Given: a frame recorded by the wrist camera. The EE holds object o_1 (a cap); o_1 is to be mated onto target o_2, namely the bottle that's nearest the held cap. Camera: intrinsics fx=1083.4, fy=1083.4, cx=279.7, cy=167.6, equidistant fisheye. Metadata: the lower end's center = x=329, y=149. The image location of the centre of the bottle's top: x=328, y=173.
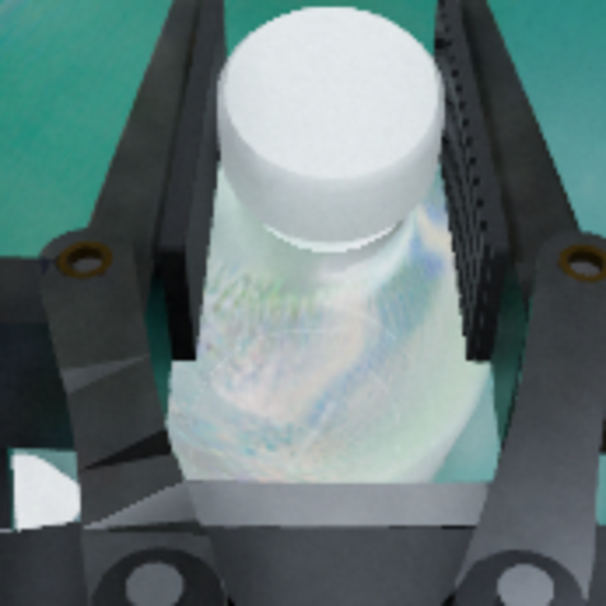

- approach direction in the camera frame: [0.02, 0.49, 0.87]
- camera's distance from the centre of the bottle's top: 18.9 cm
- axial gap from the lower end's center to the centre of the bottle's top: 12.2 mm
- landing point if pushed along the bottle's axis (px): x=328, y=184
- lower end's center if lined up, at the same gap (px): x=330, y=138
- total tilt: 3°
